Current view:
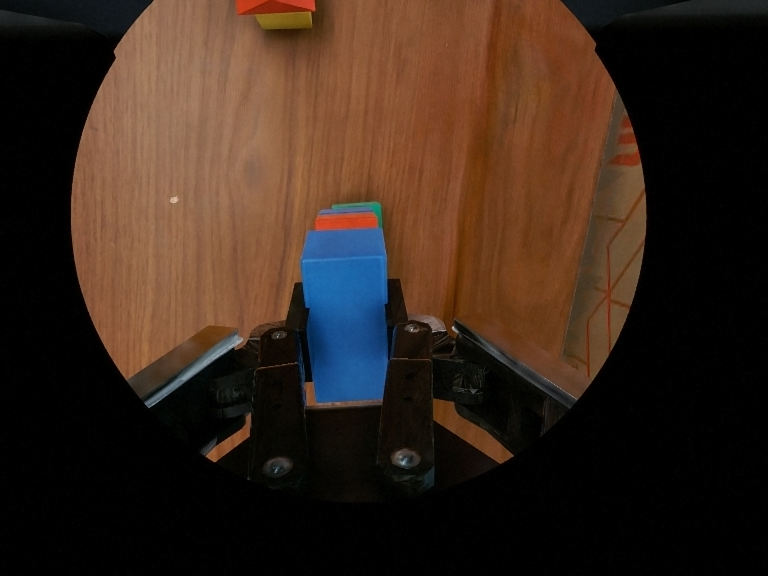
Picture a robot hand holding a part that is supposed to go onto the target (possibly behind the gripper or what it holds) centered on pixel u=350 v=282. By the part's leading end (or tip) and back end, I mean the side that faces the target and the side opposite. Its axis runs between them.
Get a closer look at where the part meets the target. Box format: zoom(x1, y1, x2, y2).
zoom(210, 150, 440, 380)
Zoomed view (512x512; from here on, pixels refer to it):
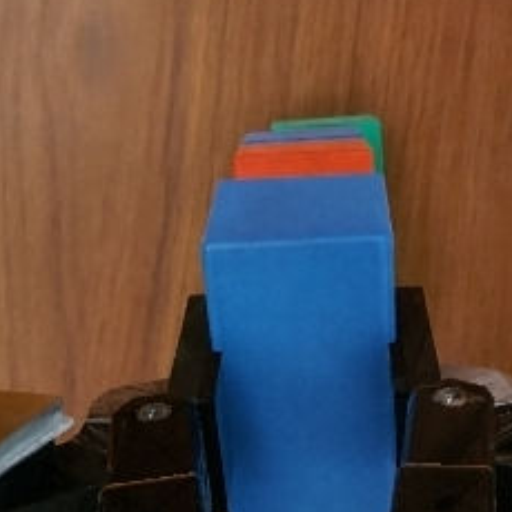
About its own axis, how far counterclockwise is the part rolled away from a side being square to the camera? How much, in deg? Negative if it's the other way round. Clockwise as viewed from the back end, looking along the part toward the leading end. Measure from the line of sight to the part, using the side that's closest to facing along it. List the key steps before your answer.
Across its leading end, its midline runs from (232, 333) to (388, 325)
Square to the camera, that would run from (231, 328) to (388, 329)
So it's rolled about 4° counterclockwise
Answer: 4
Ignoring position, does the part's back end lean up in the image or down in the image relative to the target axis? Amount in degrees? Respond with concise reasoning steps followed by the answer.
Leading end at (310, 329)
20 mm back along its center line: (309, 383)
If it were straight, that would be at (311, 358)
The difference has a component of 25.7 px down in the image
At about 5.76 px/mm, that's 25.7 / 5.76 = 4.5 mm
Its back end leans asin(4.5 / 20) = 13° that way, so its leading end points up in the image
Answer: Down, 13°
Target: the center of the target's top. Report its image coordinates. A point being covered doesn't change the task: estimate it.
(312, 295)
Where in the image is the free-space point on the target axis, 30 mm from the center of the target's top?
(314, 330)
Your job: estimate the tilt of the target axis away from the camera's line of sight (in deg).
12°
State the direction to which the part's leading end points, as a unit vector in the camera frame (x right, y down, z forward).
[-0.06, -0.44, 0.90]
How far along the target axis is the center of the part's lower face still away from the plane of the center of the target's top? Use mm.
Can't tell exactly when looking along the axis: about 19 to 43 mm. A side view would settle it.
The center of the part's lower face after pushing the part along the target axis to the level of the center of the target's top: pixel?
(309, 294)
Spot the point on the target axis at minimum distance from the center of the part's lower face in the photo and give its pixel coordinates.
(313, 329)
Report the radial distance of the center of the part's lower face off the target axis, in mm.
0.7 mm
